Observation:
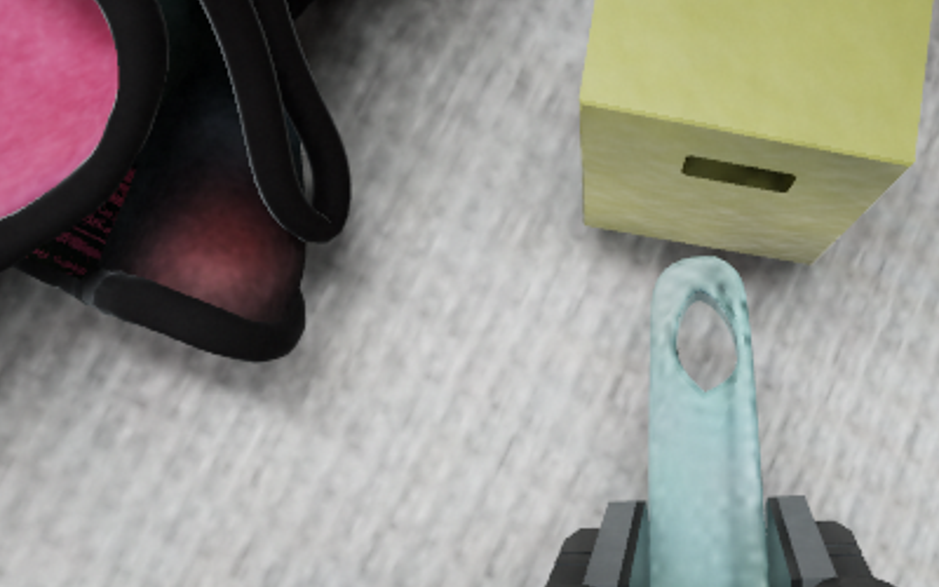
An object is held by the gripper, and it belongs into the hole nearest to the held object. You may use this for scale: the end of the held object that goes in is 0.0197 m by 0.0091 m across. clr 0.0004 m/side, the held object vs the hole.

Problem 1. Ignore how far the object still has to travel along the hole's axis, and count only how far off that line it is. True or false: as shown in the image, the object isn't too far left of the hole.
False
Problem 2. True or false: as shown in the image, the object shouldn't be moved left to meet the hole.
True
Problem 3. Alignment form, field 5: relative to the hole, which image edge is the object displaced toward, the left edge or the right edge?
Left edge
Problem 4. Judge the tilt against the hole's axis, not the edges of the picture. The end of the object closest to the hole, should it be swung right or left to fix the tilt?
It should be swung right.
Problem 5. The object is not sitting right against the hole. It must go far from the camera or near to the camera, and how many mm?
Near to the camera, by 12.9 mm.
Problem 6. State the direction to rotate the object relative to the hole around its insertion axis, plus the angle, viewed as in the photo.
clockwise, 7.7°
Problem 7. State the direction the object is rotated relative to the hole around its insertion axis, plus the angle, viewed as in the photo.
counterclockwise, 7.7°
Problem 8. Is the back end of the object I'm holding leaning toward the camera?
Yes.
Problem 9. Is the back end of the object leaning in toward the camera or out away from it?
toward
